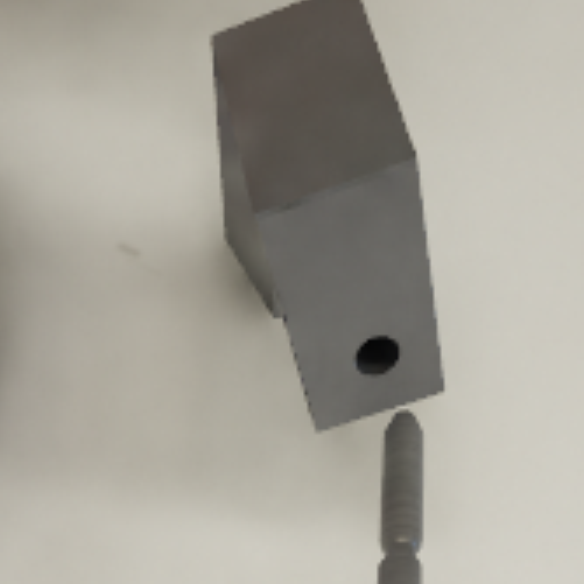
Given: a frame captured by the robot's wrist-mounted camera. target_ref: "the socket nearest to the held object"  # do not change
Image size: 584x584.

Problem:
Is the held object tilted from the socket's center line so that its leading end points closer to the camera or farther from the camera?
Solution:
farther
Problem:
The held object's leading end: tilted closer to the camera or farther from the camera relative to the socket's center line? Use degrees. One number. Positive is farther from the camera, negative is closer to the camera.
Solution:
+6.8
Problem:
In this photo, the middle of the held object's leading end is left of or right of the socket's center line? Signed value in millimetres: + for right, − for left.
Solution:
+1.2
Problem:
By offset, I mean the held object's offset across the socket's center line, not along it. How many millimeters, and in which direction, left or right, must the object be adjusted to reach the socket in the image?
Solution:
1.2 mm, left
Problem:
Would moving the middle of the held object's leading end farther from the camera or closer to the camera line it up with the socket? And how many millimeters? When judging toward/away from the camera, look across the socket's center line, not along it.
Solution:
closer, 2.0 mm
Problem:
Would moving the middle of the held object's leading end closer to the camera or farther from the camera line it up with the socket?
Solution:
closer
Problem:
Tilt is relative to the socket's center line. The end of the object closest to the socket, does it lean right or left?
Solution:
It leans right.
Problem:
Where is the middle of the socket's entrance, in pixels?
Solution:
(377, 356)
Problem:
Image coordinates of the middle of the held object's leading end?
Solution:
(404, 418)
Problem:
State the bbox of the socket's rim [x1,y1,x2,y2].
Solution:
[354, 336, 399, 375]
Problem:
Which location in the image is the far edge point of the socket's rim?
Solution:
(382, 373)
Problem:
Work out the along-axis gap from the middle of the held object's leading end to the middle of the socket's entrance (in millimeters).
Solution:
11.5 mm
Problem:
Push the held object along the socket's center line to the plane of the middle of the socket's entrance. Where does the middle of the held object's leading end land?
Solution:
(388, 363)
